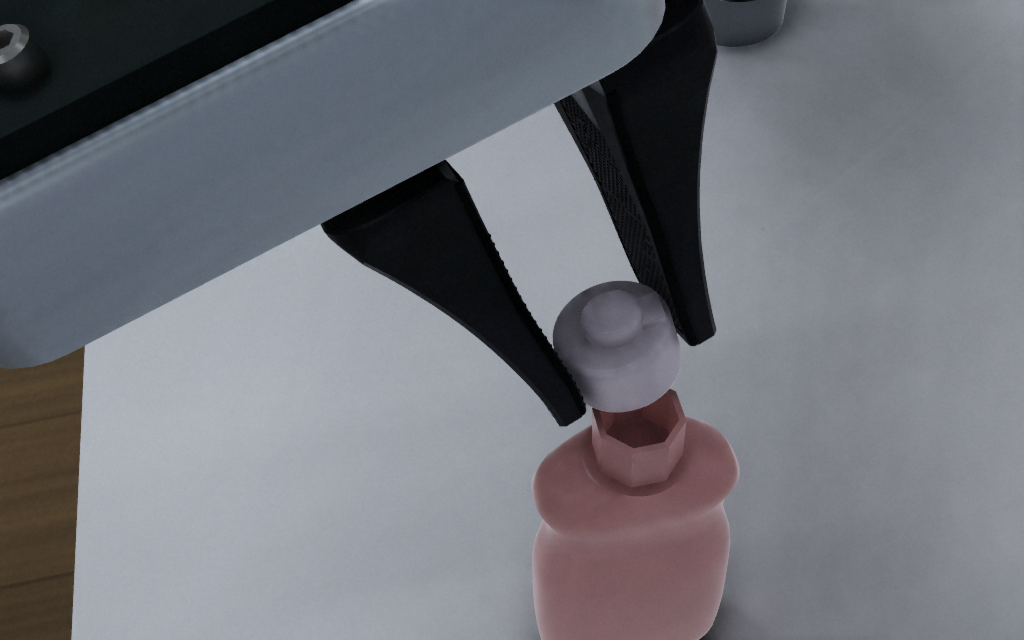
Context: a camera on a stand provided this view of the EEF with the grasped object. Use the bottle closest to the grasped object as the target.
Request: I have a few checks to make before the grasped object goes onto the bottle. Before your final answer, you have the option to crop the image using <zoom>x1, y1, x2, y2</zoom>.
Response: <zoom>500, 290, 720, 510</zoom>
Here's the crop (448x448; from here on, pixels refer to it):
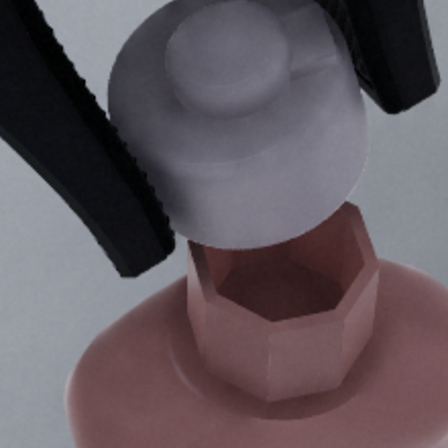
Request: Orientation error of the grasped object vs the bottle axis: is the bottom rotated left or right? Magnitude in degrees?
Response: 13.4 degrees right
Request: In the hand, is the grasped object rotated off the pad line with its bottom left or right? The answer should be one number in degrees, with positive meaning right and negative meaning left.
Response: -1.9
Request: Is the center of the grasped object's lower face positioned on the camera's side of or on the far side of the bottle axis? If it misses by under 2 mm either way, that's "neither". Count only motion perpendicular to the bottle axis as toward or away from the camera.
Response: far side
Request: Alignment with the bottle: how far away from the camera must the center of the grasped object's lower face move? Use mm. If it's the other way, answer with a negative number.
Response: -9.4
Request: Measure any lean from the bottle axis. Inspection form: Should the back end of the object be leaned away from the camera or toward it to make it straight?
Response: The back end should be leaned 1.9° away from the camera.
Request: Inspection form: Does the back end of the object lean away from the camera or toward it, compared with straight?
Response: The back end leans 1.9° toward the camera.
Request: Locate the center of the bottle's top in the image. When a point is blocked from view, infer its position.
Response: (282, 254)
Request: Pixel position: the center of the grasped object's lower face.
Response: (254, 153)
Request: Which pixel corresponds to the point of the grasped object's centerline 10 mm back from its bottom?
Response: (233, 98)
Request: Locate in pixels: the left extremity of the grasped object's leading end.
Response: (139, 163)
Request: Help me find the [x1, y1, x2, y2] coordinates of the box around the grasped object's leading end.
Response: [139, 58, 372, 254]
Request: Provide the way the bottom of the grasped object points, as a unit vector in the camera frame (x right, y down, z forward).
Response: [0.29, 0.60, 0.75]
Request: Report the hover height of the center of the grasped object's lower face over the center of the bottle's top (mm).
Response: 4.9
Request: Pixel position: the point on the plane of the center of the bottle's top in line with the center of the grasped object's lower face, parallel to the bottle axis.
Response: (253, 180)
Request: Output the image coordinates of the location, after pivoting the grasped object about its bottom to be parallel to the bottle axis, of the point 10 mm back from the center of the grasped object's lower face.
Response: (256, 95)
